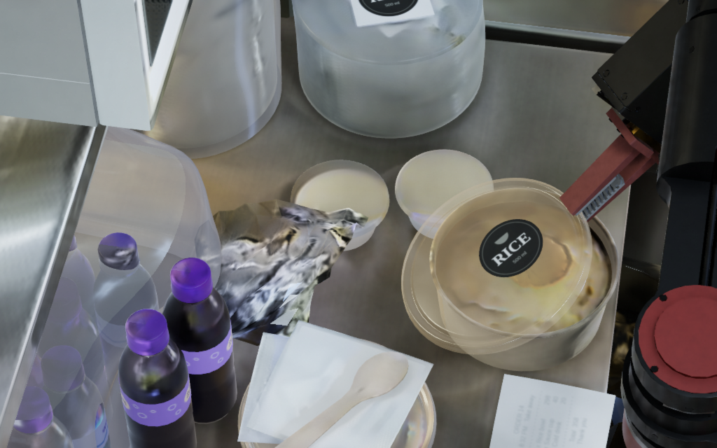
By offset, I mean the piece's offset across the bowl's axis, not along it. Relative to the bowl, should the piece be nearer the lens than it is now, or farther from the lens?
Farther
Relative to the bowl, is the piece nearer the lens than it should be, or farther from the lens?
Nearer
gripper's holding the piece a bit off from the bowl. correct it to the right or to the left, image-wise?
to the right
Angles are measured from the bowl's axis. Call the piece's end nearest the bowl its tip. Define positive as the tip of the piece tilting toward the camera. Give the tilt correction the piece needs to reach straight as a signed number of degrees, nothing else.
6
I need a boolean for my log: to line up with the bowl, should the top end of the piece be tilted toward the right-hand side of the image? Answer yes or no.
yes
